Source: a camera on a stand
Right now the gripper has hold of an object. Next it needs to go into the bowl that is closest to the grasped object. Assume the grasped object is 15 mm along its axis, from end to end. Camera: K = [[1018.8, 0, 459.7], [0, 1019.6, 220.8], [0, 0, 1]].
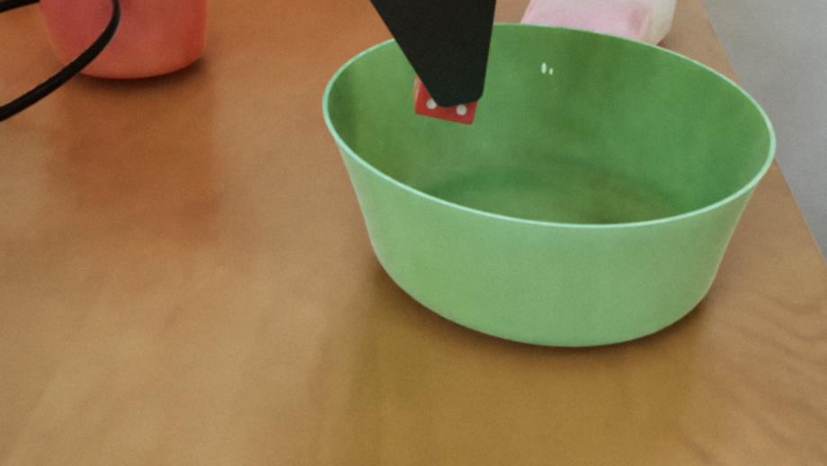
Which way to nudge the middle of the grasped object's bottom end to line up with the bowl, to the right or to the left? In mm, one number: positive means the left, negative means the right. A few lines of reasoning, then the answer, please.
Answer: Lower end at [441, 108], bowl at [547, 107]
Gap along the axis ≈ 7.7 mm
Pushed straight in, it lands at [439, 136]
Its miss has a component of 104.2 px to the left
Scale that way ≈ 3.86 px/mm
Offset = 104.2 / 3.86 = 27.0 mm
Answer: -27.0
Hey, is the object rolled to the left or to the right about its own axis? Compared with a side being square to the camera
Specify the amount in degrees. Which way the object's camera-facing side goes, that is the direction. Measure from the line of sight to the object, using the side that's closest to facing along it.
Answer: right, 9 degrees
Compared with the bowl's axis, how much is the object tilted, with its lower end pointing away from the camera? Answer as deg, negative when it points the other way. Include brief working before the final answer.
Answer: Lower end at [441, 108]
10 mm back along its center line: [451, 71]
If it were straight, that would be at [443, 71]
The difference has a component of 1.3 px further from the camera
At about 1.69 px/mm, that's 1.3 / 1.69 = 0.8 mm
Its rear end leans asin(0.8 / 10) = 5° that way, so its lower end points nearer to the camera
Answer: -5
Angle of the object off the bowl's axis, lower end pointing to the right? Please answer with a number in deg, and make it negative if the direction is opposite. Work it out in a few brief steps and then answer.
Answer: Lower end at [441, 108]
10 mm back along its center line: [451, 71]
If it were straight, that would be at [443, 71]
The difference has a component of 7.5 px to the right
At about 4.14 px/mm, that's 7.5 / 4.14 = 1.8 mm
Its rear end leans asin(1.8 / 10) = 10° that way, so its lower end points to the left
Answer: -10
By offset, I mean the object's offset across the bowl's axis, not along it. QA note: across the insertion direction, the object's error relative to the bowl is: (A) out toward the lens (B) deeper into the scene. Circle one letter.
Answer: A
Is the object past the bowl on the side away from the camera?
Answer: No
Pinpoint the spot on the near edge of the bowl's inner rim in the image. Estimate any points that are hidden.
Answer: [548, 222]
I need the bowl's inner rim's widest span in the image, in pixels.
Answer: 444 px
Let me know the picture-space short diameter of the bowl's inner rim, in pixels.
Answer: 193 px
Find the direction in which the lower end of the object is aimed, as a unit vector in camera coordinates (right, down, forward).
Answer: [-0.24, 0.86, 0.46]
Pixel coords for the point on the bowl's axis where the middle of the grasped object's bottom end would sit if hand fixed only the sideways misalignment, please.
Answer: [550, 80]
